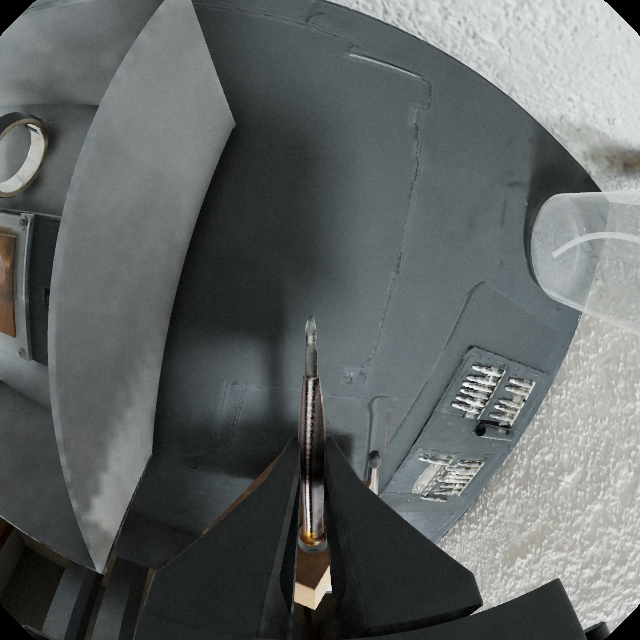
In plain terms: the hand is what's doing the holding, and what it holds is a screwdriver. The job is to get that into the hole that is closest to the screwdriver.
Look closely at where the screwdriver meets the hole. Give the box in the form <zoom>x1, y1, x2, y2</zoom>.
<zoom>270, 470, 370, 570</zoom>
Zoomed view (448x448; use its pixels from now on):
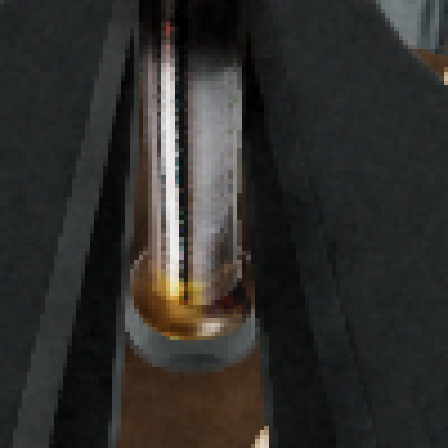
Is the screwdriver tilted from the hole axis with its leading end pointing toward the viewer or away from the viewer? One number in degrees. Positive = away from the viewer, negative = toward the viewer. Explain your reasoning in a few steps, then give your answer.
Leading end at [194, 297]
30 mm back along its center line: [192, 131]
If it were straight, that would be at [193, 133]
The difference has a component of 2.4 px away from the viewer
At about 7.99 px/mm, that's 2.4 / 7.99 = 0.3 mm
Its rear end leans asin(0.3 / 30) = 1° that way, so its leading end points toward the viewer
Answer: -1
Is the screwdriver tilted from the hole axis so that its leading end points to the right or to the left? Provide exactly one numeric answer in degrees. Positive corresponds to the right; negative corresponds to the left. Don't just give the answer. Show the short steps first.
Leading end at [194, 297]
30 mm back along its center line: [192, 131]
If it were straight, that would be at [193, 133]
The difference has a component of 1.2 px to the left
At about 10.94 px/mm, that's 1.2 / 10.94 = 0.1 mm
Its rear end leans asin(0.1 / 30) = 0° that way
Answer: 0
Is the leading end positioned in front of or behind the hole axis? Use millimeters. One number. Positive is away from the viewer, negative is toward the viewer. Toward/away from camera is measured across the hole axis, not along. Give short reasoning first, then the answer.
Leading end at [194, 297], hole at [193, 312]
Gap along the axis ≈ 1.0 mm
Pushed straight in, it lands at [195, 301]
Its miss has a component of 11.1 px away from the viewer
Scale that way ≈ 7.35 px/mm
Offset = 11.1 / 7.35 = 1.5 mm
Answer: +1.5
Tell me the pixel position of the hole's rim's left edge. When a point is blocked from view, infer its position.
[123, 312]
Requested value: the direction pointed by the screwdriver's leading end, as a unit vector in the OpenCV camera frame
[-0.01, 0.96, 0.27]
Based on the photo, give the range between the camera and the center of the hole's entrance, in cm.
15.3 cm
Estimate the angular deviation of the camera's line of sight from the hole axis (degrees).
31 degrees
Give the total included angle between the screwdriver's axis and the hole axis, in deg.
1 degree
